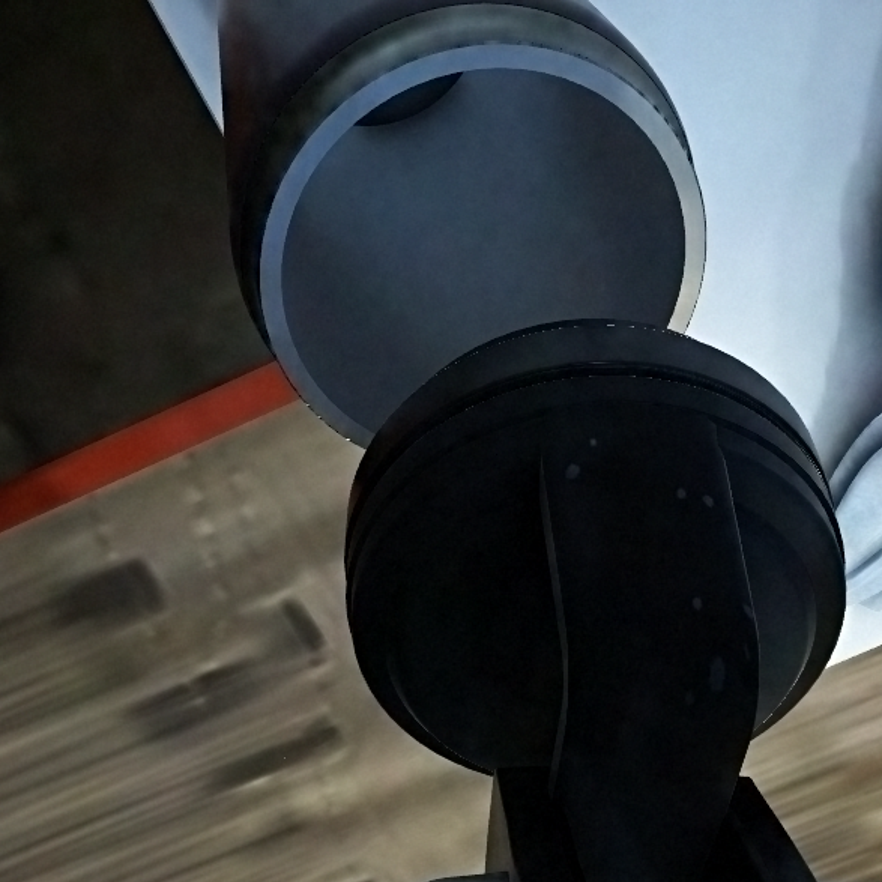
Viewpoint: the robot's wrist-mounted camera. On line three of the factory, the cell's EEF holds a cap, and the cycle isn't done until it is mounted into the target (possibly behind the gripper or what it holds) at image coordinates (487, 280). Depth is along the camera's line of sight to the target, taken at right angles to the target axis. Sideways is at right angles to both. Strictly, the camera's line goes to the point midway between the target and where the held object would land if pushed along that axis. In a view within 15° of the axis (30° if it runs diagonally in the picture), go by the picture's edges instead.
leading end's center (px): (579, 498)
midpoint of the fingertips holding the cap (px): (612, 836)
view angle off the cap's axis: 39°
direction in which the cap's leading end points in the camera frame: [-0.01, -0.67, 0.74]
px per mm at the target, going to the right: 5.9
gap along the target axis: 27.4 mm
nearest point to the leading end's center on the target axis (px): (519, 353)
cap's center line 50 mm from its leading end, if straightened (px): (665, 696)
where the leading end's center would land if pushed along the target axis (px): (544, 417)
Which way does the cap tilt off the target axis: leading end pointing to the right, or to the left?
right
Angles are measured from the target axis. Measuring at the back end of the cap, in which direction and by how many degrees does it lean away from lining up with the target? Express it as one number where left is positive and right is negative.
+10°
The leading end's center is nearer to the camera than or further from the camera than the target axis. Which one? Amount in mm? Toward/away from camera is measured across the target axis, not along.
further, 30.1 mm
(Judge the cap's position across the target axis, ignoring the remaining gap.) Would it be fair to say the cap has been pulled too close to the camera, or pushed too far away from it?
pushed
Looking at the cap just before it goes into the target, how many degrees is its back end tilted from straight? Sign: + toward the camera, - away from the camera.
-2°
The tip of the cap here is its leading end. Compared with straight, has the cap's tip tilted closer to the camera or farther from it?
Closer to the camera.
